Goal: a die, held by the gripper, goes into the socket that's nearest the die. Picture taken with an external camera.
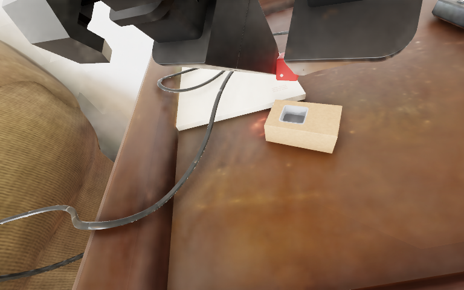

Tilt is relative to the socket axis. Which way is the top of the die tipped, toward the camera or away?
away

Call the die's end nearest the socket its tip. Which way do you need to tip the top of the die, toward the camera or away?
toward

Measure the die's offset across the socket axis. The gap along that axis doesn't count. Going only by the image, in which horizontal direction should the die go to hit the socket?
Rightward

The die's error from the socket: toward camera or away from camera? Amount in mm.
Away from camera, 10.2 mm.

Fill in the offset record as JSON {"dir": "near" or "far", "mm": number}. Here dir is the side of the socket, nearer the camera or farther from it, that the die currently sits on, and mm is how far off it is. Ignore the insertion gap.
{"dir": "far", "mm": 10.2}

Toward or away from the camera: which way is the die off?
Away from the camera
